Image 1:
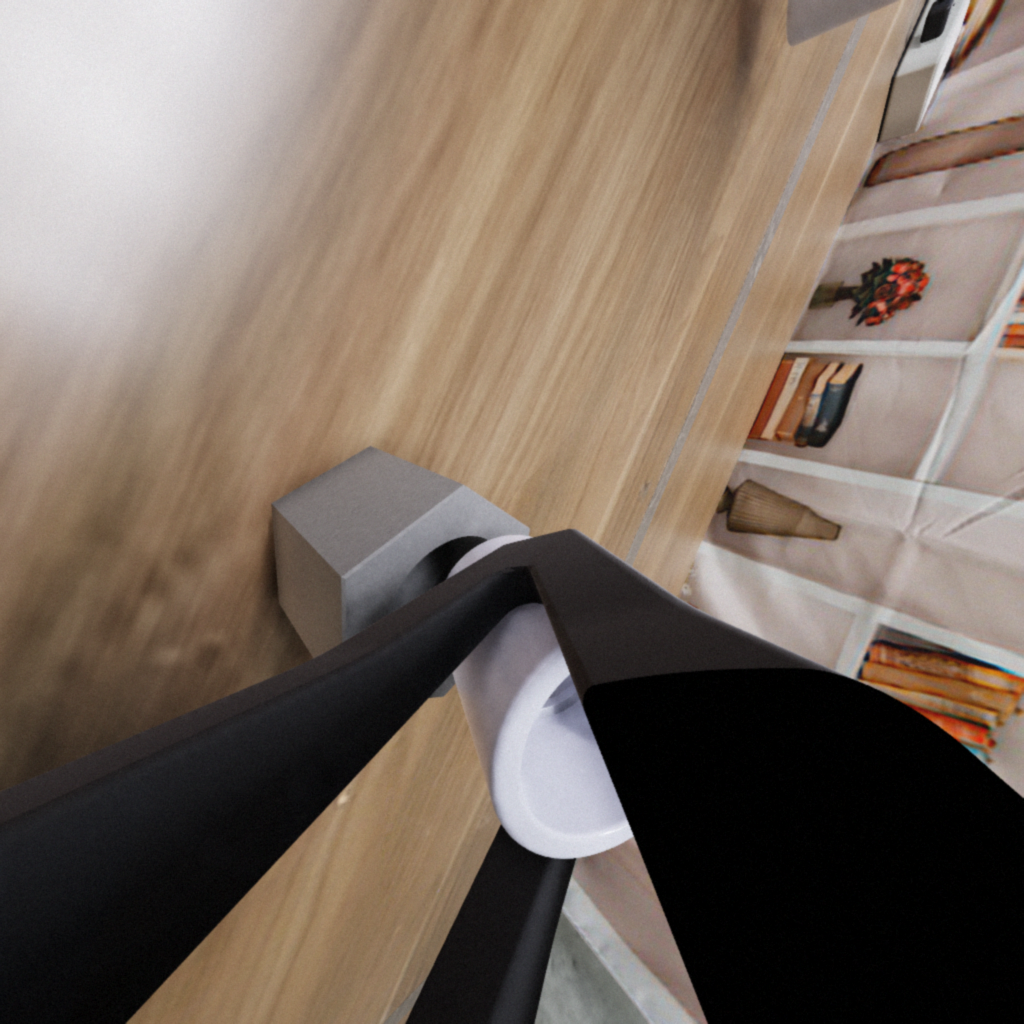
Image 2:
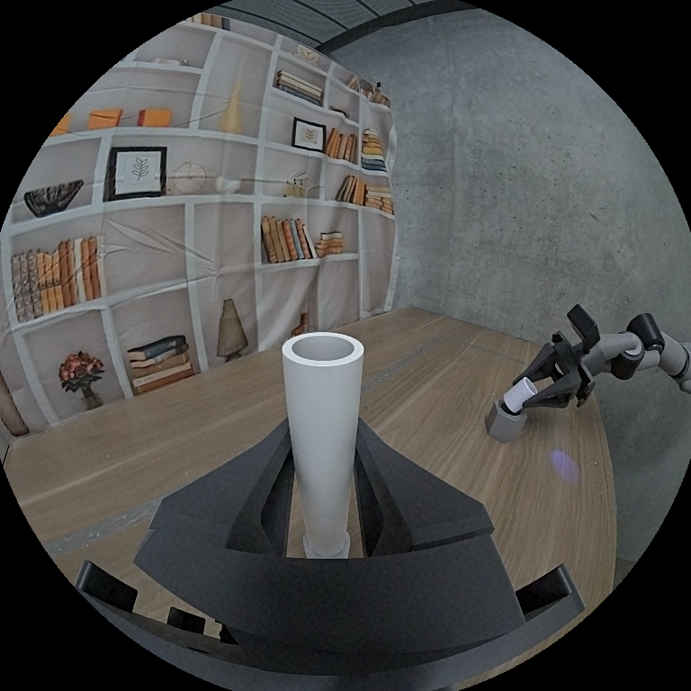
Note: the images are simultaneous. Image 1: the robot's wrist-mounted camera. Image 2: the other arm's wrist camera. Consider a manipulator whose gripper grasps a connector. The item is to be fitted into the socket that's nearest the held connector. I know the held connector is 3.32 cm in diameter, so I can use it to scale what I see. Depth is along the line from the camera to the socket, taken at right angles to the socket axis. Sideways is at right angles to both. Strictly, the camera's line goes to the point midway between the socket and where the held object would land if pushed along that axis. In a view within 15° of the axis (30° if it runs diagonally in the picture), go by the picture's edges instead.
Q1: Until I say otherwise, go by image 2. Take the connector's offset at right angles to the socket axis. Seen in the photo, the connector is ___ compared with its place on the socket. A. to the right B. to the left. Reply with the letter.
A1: B
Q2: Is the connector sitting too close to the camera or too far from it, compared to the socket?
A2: Too close
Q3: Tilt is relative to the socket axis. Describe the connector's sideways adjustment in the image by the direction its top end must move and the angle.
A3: Left, 29°
